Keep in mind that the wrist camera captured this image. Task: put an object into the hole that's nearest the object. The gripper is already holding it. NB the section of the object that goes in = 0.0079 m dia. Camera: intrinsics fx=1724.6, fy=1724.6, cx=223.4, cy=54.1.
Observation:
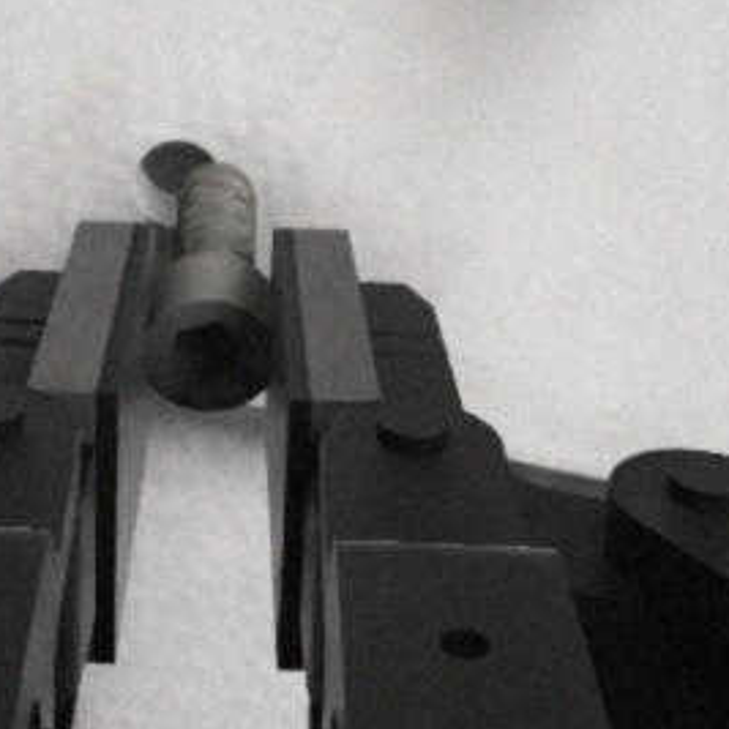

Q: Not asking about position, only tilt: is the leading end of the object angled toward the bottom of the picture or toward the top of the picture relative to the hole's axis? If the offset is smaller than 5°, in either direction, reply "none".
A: up

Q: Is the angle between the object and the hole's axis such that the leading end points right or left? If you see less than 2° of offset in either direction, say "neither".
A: neither

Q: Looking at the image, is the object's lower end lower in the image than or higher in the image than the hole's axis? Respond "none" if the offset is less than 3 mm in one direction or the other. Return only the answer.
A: none

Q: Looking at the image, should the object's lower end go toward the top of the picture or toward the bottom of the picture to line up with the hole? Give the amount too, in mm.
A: up, 1 mm
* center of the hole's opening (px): [177, 184]
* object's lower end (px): [217, 195]
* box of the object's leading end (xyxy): [179, 162, 256, 228]
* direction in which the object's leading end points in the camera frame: [0.03, -0.44, 0.90]

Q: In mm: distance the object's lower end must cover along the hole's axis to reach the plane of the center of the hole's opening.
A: Can't tell exactly when looking along the axis: about 0 to 8 mm. A side view would settle it.
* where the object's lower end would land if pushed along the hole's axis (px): [218, 189]
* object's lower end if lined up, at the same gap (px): [176, 190]
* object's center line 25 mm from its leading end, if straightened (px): [214, 262]
